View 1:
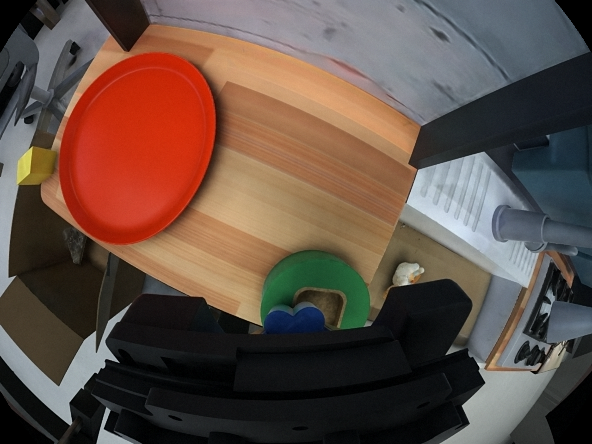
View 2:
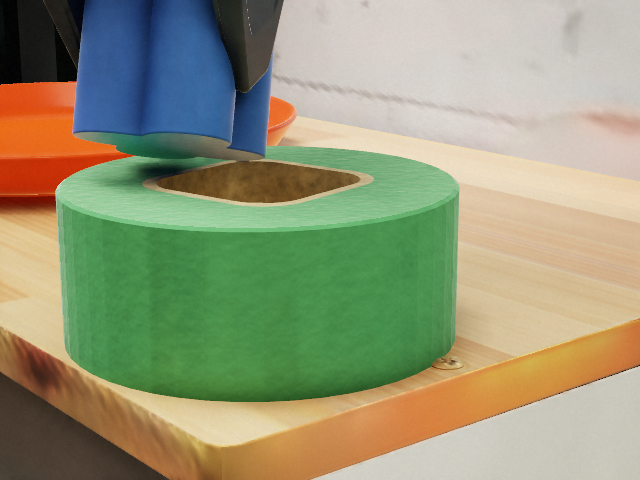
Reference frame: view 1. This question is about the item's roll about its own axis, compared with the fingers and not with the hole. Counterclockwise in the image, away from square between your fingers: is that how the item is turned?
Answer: Yes

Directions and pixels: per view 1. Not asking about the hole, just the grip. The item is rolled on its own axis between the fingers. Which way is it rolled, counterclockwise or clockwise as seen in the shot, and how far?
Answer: Counterclockwise, 3°

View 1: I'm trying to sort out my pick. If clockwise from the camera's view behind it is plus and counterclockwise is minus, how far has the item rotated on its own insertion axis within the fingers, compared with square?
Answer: -3°

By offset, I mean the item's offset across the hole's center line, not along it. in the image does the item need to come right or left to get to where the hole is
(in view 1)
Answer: right

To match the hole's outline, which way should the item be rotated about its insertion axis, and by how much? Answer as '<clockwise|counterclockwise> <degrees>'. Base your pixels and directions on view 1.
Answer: clockwise 16

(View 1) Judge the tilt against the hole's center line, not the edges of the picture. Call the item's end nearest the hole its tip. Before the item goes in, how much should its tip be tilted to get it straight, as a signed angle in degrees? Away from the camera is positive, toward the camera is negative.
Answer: -20°

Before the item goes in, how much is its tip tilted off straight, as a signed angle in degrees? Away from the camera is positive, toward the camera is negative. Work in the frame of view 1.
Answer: +20°

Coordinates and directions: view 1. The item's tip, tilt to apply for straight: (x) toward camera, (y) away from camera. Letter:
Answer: x
